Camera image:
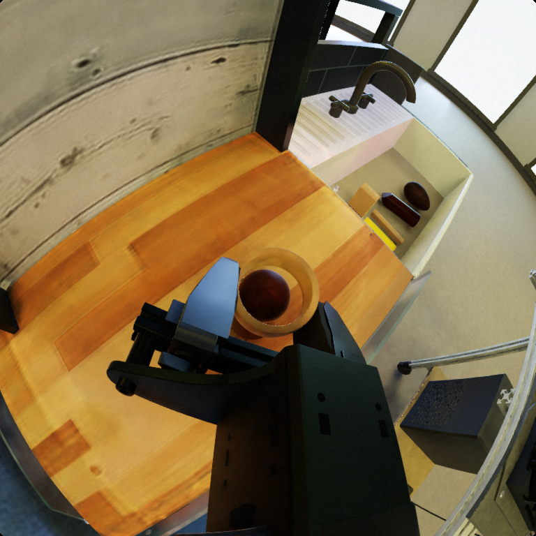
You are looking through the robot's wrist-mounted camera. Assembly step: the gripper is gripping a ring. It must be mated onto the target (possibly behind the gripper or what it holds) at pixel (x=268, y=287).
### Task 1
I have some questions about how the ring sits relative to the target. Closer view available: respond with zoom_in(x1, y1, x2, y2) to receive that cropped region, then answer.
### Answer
zoom_in(210, 240, 320, 350)
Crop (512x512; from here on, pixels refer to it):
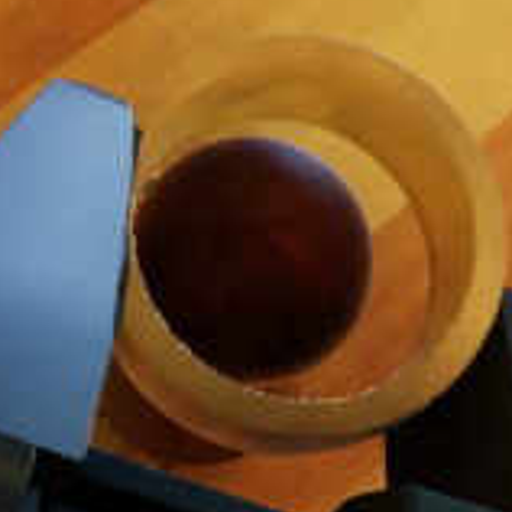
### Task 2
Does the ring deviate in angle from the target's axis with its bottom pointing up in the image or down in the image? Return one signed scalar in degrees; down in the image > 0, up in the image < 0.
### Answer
-1
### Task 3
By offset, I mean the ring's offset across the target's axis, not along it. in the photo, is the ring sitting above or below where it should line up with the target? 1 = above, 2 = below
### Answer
2
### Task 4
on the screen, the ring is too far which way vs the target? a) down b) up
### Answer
a
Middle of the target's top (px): (273, 221)
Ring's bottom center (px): (279, 266)
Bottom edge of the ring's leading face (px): (279, 457)
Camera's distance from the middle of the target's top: 13.5 cm
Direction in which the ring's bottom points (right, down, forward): [-0.17, 0.36, 0.92]
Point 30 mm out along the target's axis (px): (336, 117)
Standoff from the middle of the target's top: 3.0 mm
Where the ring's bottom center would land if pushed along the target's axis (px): (274, 273)
